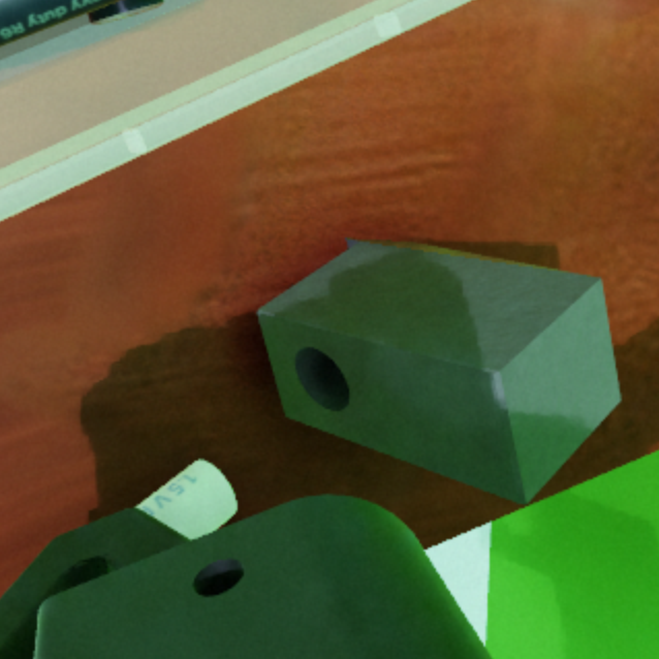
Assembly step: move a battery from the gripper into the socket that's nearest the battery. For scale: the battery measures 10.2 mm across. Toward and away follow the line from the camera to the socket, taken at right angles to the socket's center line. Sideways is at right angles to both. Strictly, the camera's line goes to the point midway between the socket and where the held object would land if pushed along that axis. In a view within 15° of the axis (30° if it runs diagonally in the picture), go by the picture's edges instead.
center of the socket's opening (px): (321, 379)
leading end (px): (216, 485)
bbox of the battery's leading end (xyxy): [195, 457, 239, 513]
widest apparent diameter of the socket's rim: 74 px
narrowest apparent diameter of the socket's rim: 40 px
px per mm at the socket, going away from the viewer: 3.1
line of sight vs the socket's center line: 56°
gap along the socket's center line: 0.0270 m
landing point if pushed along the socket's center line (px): (324, 400)
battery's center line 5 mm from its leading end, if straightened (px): (194, 503)
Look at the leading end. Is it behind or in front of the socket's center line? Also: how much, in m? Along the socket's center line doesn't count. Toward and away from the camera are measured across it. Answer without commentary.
0.0032 m behind
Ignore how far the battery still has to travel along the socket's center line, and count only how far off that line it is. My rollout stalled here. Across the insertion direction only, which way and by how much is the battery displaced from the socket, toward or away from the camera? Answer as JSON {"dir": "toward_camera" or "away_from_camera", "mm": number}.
{"dir": "away_from_camera", "mm": 3.2}
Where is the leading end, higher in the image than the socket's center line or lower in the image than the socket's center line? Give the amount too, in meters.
0.0032 m lower
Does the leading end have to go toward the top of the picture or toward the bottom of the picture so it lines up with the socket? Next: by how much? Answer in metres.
0.0032 m up
